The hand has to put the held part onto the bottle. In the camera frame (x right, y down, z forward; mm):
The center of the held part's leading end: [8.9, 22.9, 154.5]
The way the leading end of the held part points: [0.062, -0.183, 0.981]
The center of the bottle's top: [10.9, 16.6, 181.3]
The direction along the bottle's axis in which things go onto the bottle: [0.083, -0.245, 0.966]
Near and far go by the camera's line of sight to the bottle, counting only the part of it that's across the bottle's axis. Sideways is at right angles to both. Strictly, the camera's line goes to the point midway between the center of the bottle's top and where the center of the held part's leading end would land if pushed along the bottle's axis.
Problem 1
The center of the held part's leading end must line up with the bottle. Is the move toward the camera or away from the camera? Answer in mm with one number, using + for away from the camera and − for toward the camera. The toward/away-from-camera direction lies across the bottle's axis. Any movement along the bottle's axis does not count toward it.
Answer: 1

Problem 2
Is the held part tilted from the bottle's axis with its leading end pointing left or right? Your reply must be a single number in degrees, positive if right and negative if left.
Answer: -1

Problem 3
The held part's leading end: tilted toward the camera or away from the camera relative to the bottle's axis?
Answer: away
